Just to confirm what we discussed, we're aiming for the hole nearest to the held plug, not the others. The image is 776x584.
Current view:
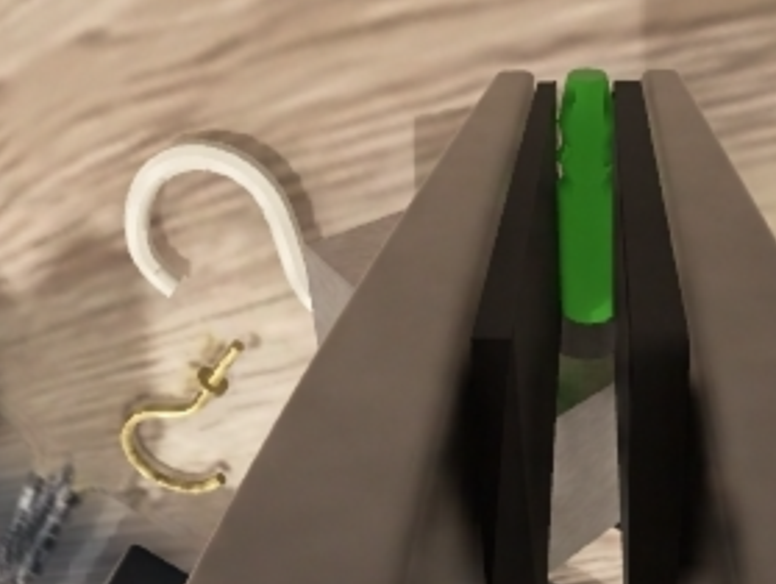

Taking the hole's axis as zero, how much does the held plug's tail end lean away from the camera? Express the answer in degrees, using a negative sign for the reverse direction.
-1
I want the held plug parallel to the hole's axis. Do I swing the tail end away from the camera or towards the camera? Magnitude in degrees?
1 deg away
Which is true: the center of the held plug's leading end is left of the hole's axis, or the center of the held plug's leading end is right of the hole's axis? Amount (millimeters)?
0.4 mm right
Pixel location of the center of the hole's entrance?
(585, 335)
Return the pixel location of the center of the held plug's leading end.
(590, 306)
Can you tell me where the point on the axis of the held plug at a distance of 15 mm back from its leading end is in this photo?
(588, 190)
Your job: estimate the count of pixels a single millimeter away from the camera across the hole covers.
5.1
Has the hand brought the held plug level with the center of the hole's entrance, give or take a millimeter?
No
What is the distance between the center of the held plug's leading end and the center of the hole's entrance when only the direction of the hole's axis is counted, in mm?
4.2
